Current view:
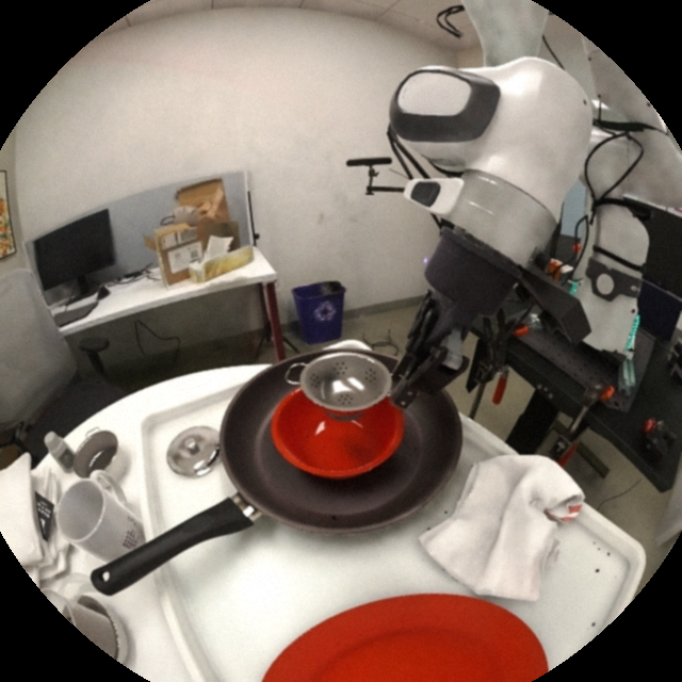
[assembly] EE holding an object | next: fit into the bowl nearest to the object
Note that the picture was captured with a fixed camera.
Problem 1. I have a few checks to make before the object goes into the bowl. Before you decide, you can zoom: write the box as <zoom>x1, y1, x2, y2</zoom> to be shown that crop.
<zoom>240, 340, 490, 590</zoom>
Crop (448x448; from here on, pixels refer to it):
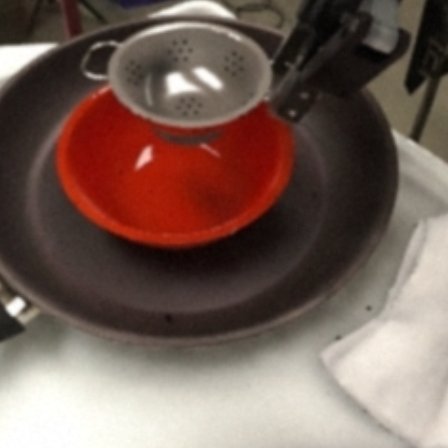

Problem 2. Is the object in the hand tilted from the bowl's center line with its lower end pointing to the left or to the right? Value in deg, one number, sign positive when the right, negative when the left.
-2

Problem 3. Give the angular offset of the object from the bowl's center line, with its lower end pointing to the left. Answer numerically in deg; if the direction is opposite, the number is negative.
2

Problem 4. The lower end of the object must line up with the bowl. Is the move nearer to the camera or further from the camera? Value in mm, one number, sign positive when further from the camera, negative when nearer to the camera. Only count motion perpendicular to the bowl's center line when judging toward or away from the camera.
-5.6

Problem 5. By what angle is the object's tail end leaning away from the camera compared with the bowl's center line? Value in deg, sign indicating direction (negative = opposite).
-1

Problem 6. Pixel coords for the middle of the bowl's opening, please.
(174, 140)

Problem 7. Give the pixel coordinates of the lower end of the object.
(188, 114)

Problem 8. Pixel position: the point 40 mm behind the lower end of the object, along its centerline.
(189, 67)

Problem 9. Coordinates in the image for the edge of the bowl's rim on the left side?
(63, 143)

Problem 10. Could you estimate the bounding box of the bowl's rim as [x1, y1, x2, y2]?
[63, 70, 288, 236]

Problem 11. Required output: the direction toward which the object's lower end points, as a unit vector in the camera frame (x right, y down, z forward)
[0.00, 0.85, 0.52]

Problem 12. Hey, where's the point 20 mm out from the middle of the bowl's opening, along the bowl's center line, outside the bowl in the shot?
(173, 120)

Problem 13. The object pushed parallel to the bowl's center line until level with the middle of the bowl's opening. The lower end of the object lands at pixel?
(189, 134)
